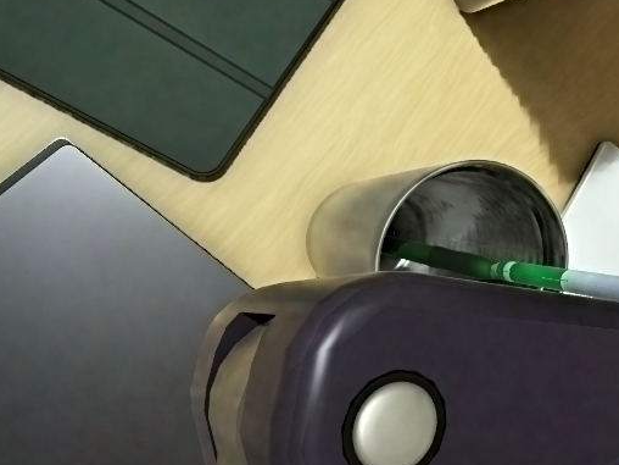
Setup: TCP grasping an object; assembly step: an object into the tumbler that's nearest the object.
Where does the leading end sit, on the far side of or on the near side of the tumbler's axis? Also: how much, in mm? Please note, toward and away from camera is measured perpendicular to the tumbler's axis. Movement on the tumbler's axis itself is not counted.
4.0 mm to the far side

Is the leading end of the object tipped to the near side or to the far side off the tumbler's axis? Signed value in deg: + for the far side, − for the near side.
-2

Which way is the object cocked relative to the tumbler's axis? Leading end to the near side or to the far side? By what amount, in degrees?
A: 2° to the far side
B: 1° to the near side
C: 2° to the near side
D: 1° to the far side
C

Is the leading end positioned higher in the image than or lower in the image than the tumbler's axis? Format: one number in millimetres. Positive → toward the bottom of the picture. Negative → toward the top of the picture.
0.6

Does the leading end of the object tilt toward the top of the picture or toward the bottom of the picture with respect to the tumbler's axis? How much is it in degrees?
2° down

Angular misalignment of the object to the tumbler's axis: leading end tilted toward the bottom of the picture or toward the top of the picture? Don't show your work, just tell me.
Down

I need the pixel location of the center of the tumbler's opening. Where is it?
(479, 263)

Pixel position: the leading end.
(490, 268)

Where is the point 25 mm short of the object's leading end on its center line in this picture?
(521, 273)

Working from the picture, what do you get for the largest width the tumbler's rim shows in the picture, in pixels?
203

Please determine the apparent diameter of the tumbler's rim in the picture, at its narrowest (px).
182

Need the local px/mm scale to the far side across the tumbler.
2.4

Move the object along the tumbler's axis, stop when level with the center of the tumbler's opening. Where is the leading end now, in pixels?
(488, 267)

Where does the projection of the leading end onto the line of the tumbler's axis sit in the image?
(481, 264)

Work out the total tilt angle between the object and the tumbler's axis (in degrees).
3
